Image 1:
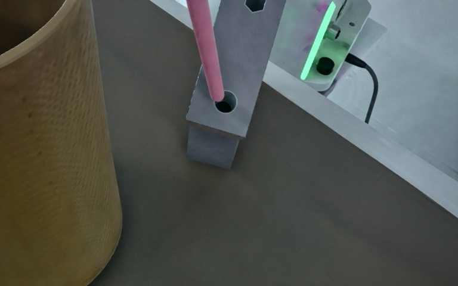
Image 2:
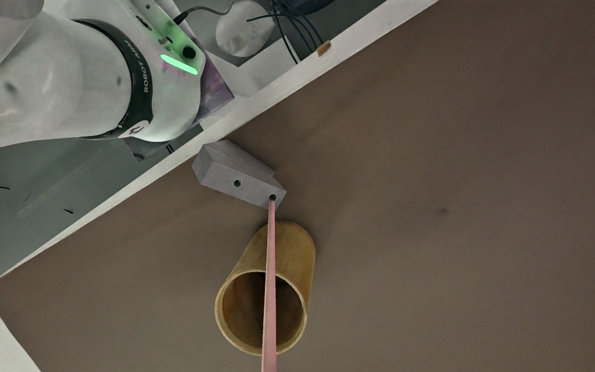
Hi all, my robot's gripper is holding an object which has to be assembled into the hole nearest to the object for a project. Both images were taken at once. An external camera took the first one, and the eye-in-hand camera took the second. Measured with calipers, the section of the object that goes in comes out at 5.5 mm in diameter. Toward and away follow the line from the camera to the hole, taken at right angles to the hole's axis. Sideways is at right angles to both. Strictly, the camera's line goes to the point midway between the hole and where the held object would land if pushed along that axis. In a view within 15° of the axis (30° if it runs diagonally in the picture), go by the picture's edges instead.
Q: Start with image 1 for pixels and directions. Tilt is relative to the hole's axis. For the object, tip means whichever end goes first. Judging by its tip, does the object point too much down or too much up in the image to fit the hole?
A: down
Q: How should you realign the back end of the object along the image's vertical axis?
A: Tilt it down
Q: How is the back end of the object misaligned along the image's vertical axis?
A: Tilted up
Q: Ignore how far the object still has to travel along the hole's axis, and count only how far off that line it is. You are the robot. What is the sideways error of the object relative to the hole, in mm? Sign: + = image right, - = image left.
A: -3.1 mm
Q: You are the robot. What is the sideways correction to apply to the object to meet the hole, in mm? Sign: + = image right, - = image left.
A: +3.1 mm
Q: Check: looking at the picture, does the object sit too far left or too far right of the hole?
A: Too far left
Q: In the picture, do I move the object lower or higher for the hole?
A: Move it lower in the picture.
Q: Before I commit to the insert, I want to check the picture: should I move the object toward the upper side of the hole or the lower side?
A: Move it toward the lower side in the picture.
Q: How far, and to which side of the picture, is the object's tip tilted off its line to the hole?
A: 7° to the right
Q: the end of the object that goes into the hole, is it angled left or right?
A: right
